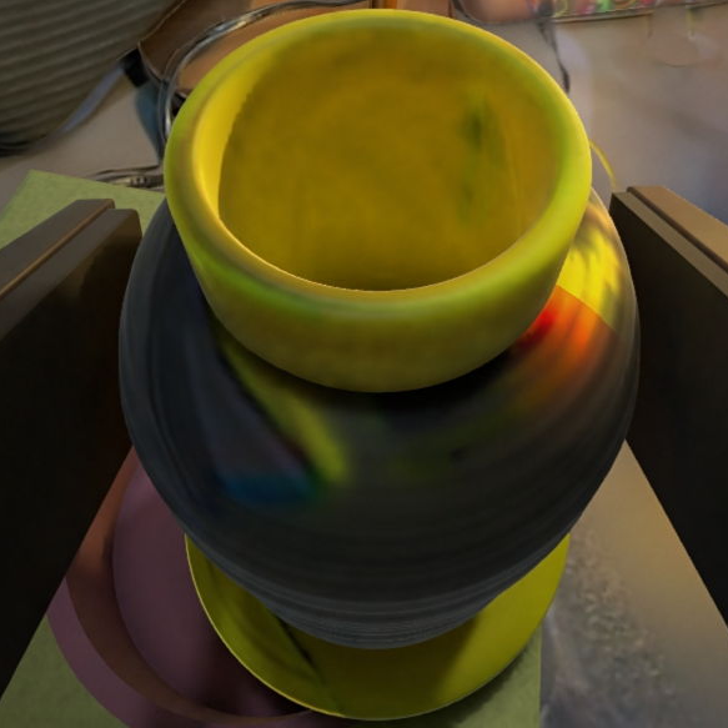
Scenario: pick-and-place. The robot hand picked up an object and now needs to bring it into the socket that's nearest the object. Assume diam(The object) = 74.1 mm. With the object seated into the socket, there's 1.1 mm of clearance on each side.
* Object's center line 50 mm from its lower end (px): (370, 387)
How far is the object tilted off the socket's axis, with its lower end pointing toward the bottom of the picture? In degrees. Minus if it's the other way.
-0.8
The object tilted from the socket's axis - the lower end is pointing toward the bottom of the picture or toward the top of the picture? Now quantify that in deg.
Up, 0.8 deg
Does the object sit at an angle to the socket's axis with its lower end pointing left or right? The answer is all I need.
Right
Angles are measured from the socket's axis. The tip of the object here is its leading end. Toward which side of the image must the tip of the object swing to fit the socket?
Left
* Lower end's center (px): (378, 483)
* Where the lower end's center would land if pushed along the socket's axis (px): (377, 488)
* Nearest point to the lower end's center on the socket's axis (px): (267, 479)
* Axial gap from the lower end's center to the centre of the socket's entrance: 3.5 mm
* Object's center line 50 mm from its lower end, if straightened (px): (399, 382)
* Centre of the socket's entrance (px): (268, 484)
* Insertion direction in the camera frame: [-0.08, 0.57, 0.82]
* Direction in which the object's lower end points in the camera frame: [0.00, 0.56, 0.83]
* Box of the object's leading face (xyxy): [187, 315, 570, 719]
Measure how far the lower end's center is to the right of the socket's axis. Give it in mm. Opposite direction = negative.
21.6
